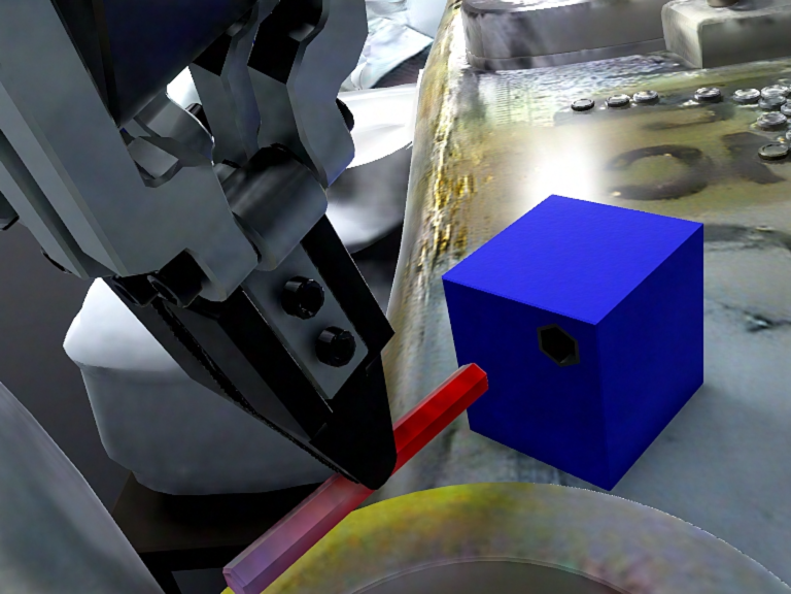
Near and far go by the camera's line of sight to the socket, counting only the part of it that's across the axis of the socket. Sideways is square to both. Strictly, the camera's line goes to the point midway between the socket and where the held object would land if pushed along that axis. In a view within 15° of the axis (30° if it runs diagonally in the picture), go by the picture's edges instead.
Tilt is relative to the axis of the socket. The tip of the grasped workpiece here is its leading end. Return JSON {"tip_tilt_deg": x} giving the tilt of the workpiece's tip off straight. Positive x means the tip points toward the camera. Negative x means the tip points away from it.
{"tip_tilt_deg": -2}

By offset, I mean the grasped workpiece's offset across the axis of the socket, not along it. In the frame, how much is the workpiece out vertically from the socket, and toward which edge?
6.2 mm, toward the top edge

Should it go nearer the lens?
Yes

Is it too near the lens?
No
